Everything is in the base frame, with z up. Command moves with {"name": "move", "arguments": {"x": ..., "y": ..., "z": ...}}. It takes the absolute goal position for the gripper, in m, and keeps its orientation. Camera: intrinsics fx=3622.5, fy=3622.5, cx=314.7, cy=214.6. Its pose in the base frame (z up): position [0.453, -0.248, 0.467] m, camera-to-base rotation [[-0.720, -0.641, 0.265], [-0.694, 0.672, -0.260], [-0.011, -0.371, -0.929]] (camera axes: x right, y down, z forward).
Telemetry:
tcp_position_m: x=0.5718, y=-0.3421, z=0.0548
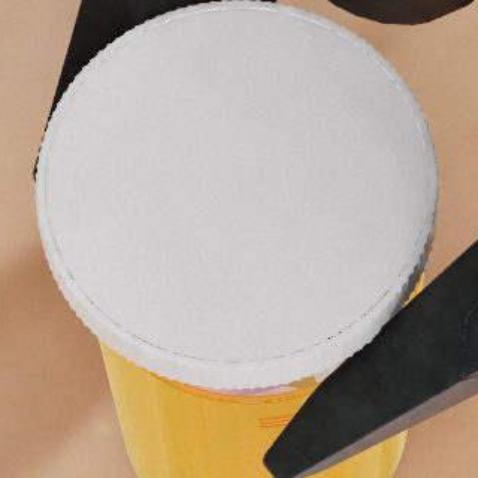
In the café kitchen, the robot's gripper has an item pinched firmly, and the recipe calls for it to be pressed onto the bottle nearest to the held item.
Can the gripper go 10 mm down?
{"name": "move", "arguments": {"x": 0.5718, "y": -0.3421, "z": 0.0448}}
